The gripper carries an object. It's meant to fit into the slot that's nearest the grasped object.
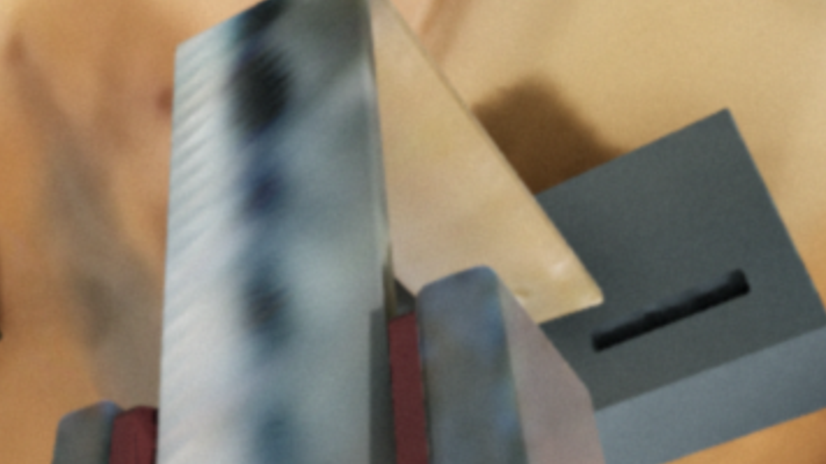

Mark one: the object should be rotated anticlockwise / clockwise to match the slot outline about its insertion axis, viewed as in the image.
anticlockwise
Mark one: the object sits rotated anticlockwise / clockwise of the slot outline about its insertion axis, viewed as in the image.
clockwise
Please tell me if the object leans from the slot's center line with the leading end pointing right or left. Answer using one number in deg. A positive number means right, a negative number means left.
1
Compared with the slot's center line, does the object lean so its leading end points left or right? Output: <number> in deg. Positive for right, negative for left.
1
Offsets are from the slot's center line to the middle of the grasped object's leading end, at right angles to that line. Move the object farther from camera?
No
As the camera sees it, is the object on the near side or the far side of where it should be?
the far side
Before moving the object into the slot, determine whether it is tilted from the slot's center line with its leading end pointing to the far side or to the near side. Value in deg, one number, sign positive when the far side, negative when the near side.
-1
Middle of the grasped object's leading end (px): (531, 319)
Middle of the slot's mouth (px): (666, 311)
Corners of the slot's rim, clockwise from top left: (586, 329), (741, 267), (751, 291), (594, 353)
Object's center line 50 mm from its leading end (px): (338, 82)
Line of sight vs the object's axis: 36 deg
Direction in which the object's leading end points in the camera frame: [0.53, 0.44, 0.73]
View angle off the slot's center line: 32 deg
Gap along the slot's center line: 5.9 mm
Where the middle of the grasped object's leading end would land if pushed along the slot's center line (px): (547, 340)
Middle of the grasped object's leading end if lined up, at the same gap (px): (653, 289)
